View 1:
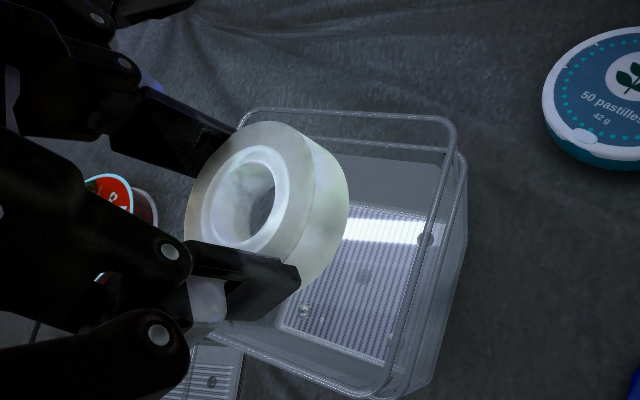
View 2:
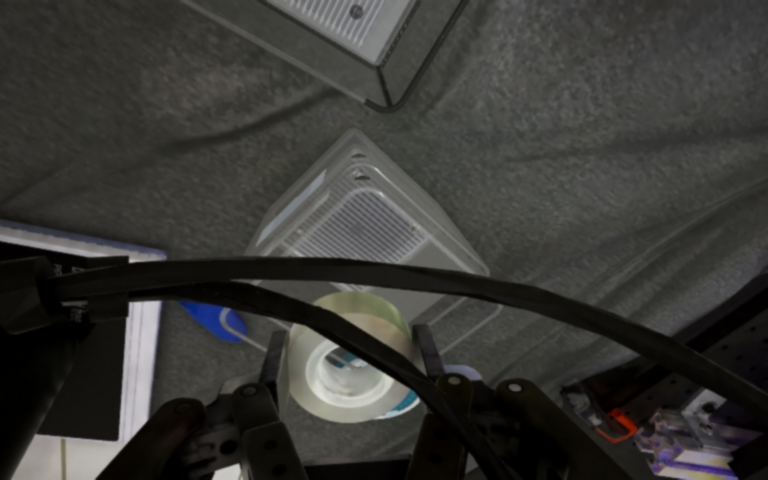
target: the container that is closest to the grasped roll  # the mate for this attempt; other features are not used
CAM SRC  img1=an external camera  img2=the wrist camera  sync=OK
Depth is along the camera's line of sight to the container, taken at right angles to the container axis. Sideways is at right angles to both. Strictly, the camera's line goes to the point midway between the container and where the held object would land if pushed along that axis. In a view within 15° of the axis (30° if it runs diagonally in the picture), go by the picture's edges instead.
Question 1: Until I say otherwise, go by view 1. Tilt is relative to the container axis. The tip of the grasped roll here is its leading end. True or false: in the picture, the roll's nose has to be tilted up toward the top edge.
False

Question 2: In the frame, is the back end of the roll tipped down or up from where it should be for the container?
down

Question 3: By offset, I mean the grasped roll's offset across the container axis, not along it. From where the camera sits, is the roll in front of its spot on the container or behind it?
in front

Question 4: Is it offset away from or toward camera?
Toward

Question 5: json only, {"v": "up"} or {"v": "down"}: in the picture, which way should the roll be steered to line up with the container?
{"v": "up"}

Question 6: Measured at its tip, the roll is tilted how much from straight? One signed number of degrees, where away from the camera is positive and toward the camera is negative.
-4°

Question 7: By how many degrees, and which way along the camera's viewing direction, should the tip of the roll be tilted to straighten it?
4° away from the camera

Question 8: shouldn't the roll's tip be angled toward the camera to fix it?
no
